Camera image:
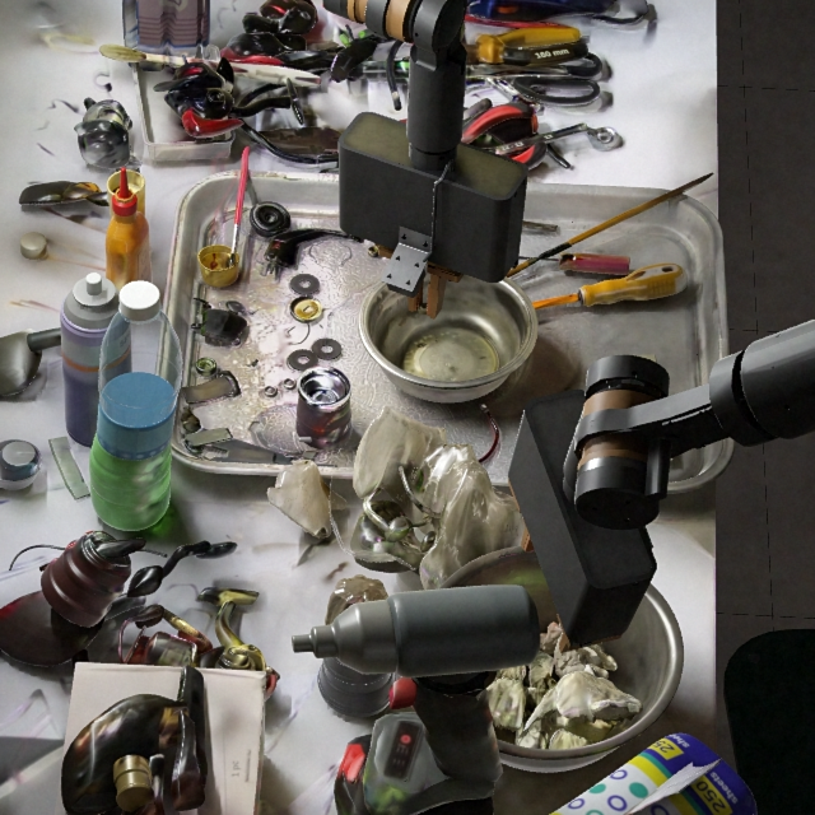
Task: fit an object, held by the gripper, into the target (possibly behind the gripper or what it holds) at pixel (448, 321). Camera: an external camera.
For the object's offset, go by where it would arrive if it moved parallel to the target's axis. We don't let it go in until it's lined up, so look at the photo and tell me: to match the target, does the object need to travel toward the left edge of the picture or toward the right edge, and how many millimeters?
Toward the right edge, 20 mm
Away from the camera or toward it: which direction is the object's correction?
Toward the camera.
